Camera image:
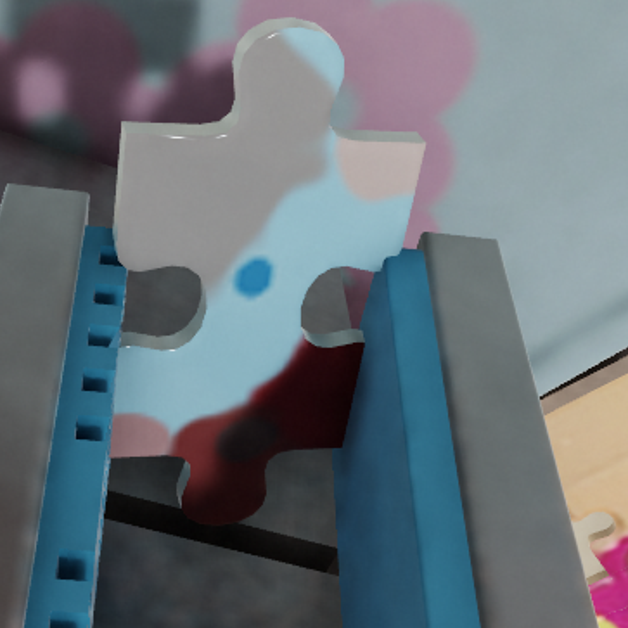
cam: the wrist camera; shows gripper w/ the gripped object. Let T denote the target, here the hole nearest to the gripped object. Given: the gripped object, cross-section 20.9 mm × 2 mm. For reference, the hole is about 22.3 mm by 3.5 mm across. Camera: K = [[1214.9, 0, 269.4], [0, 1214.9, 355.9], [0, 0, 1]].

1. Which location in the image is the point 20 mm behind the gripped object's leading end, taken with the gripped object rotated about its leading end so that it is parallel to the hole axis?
(312, 330)
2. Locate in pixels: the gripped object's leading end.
(217, 518)
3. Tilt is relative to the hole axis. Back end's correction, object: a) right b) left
a
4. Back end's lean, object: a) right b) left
b
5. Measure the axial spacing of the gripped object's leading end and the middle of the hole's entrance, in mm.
3
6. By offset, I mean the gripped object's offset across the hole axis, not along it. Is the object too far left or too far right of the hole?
left
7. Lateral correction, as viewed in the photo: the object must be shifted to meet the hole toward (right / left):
Right
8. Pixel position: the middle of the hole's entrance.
(223, 533)
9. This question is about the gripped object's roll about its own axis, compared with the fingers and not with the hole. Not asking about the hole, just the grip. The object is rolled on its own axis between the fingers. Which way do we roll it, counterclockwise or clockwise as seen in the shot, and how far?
Clockwise, 12°
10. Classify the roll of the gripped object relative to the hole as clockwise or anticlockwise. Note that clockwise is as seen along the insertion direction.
Anticlockwise
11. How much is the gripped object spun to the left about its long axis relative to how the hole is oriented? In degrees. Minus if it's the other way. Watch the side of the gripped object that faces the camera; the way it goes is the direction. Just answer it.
-10
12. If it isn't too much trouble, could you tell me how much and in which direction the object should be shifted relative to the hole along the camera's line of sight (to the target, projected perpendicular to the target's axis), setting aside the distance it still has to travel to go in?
2 mm away from the camera
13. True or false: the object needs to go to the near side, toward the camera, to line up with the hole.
False
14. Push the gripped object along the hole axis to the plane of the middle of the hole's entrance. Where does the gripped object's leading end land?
(204, 544)
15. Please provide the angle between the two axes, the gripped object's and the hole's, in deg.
14
